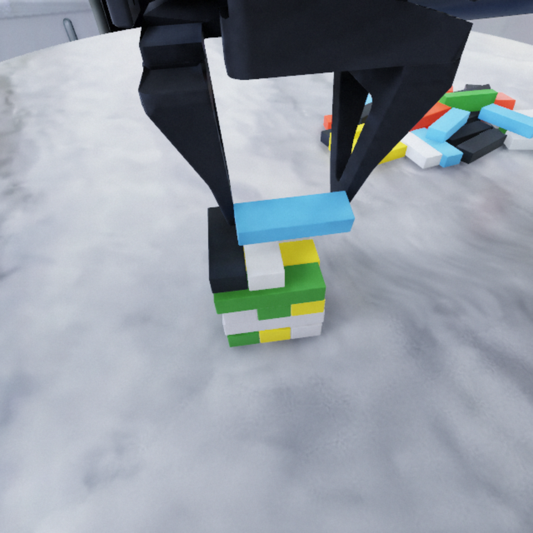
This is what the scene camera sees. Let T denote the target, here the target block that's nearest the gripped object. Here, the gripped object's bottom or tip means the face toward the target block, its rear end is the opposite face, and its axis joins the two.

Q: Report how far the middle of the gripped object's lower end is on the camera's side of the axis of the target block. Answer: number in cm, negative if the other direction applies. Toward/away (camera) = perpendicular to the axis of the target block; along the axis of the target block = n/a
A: 0.0
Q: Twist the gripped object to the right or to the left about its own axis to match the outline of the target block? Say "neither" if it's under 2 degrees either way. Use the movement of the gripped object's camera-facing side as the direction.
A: neither
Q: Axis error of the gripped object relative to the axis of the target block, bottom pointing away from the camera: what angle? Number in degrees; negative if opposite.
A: 13
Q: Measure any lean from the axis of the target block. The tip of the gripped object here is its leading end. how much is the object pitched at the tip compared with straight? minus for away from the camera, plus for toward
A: -13°
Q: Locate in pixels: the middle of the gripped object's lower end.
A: (291, 224)
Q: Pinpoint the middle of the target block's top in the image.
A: (297, 251)
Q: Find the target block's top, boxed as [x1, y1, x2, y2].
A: [274, 238, 321, 266]
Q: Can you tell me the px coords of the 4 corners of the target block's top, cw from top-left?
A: (274, 242), (312, 238), (321, 260), (280, 266)
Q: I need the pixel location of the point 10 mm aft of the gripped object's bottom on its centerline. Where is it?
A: (293, 210)
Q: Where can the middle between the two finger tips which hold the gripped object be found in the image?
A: (284, 211)
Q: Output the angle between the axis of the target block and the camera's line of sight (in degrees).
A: 46 degrees
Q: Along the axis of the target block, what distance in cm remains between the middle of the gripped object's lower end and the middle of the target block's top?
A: 1.8 cm
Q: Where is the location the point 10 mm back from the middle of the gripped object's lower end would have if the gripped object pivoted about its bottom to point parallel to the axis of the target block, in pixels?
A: (292, 207)
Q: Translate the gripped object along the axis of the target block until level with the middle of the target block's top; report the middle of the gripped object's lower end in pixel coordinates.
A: (291, 252)
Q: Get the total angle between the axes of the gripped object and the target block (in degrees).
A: 13 degrees
